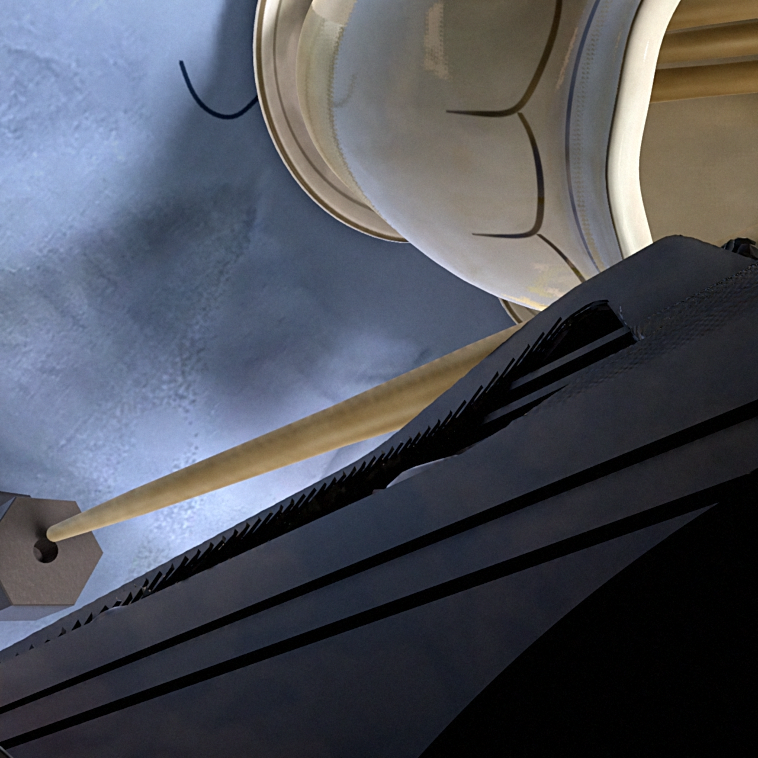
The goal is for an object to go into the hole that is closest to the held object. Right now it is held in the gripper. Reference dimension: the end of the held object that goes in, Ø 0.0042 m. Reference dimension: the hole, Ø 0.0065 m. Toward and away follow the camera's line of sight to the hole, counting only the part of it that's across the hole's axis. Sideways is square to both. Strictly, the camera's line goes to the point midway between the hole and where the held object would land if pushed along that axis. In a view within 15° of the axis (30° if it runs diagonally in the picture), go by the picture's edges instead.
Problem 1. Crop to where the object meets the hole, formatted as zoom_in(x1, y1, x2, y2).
zoom_in(10, 480, 110, 580)
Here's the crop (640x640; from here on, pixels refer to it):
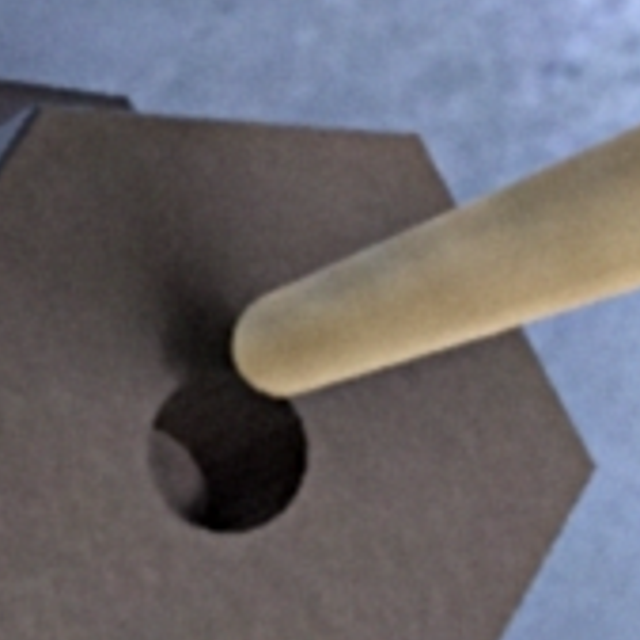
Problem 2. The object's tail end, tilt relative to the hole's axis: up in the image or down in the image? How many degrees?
Down, 2.9°
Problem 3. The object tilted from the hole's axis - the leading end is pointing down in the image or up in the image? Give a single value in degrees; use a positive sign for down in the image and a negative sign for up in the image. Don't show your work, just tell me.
-2.9
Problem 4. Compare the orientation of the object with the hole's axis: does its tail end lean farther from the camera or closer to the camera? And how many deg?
Closer, 4.7°
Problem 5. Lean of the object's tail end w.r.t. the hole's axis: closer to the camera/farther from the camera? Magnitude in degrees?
Closer, 4.7°
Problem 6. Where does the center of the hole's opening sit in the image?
(228, 452)
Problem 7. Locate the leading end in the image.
(270, 349)
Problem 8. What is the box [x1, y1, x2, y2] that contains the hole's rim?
[147, 370, 308, 534]
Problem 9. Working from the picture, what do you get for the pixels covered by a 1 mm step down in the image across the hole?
25.4
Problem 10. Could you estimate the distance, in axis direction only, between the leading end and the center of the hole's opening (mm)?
5.6 mm
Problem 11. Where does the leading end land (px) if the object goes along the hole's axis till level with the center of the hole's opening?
(213, 380)
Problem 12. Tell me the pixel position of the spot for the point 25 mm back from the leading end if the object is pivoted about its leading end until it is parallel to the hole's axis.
(553, 195)
